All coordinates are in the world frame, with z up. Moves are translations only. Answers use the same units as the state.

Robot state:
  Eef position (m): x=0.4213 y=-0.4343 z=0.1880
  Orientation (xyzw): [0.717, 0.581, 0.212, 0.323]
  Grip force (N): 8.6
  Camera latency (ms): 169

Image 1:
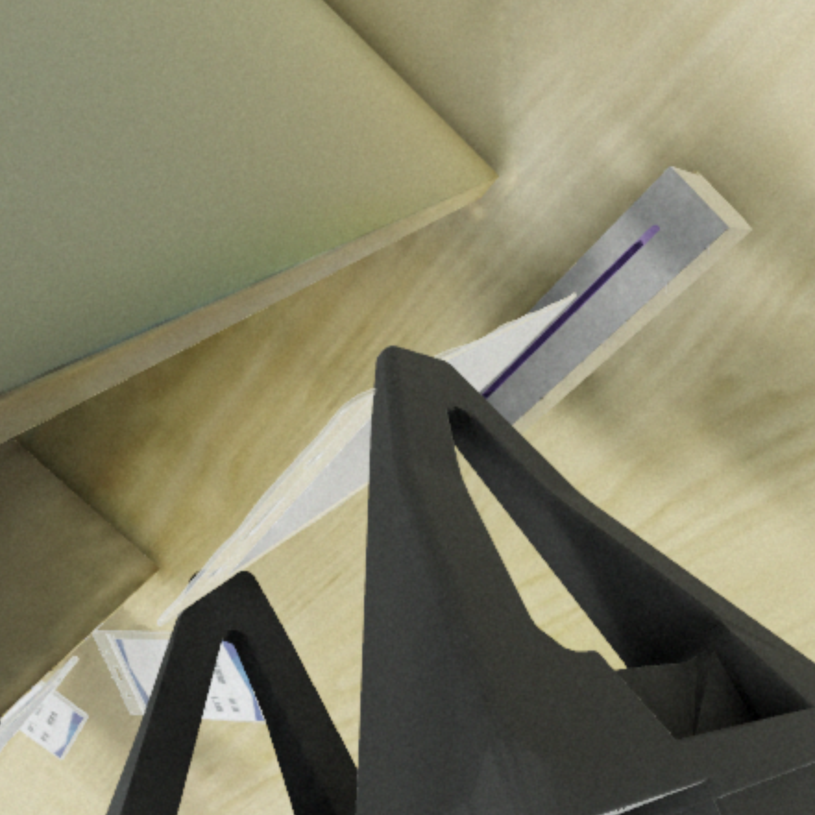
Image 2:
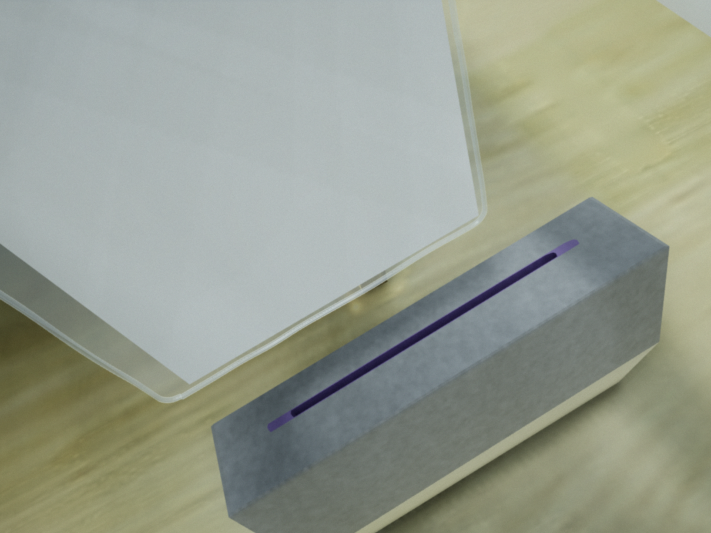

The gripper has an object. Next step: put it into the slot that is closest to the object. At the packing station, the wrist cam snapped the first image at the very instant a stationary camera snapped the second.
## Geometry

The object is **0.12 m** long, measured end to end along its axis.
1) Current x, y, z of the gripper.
x=0.4213 y=-0.4343 z=0.1880
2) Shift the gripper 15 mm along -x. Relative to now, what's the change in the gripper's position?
x=-0.0150 y=0.0000 z=0.0000
